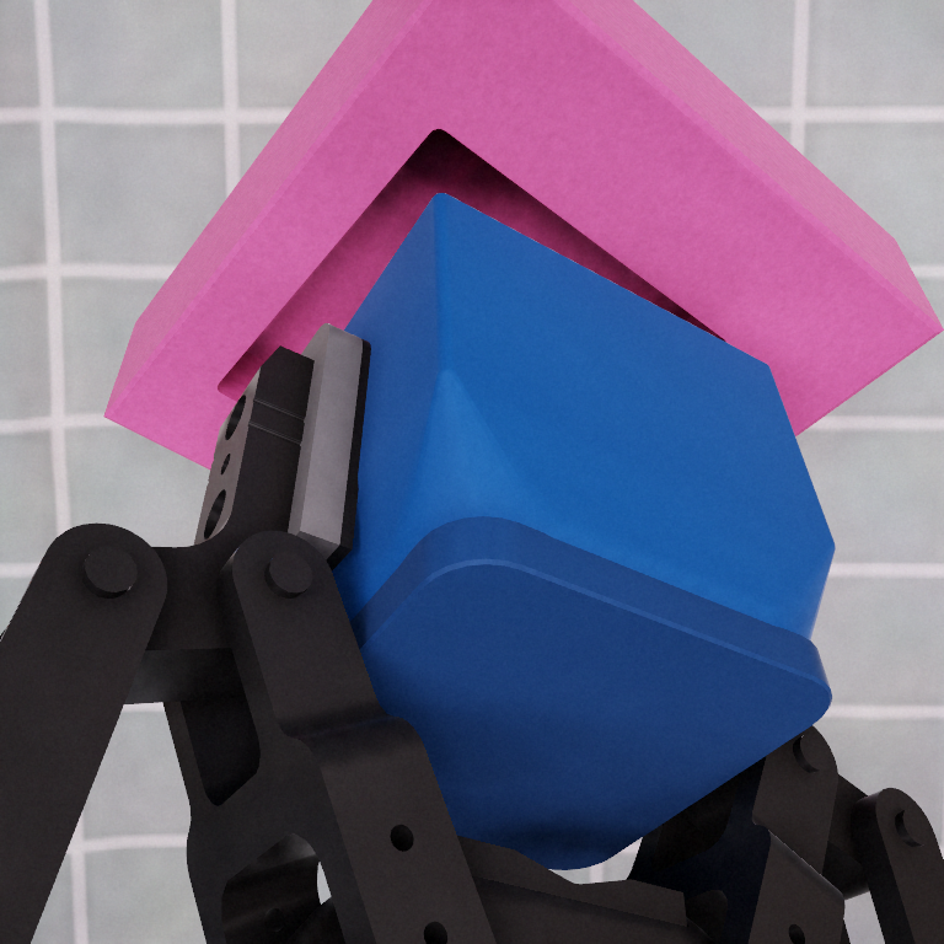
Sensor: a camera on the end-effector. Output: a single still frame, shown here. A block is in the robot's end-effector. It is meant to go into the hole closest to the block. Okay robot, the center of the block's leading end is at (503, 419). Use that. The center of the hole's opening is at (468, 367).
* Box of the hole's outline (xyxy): [213, 124, 730, 538]
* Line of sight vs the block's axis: 42.6°
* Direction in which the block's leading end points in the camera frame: [-0.04, -0.71, 0.70]
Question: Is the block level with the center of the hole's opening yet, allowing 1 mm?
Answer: No
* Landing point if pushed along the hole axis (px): (499, 350)
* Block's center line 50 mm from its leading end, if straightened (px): (517, 675)
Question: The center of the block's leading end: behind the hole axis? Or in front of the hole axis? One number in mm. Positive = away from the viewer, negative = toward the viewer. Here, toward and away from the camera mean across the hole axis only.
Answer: -4
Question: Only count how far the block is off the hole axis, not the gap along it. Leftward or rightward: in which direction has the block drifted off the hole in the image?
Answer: Rightward
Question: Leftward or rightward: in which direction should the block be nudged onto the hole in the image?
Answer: Leftward
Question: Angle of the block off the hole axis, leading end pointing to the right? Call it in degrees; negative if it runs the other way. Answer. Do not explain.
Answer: -1.4
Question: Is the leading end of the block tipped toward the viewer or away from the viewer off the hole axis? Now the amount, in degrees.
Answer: Toward, 0.5°
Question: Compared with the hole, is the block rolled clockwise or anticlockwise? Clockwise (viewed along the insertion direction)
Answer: Anticlockwise
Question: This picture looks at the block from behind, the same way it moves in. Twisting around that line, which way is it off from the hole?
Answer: Counterclockwise.
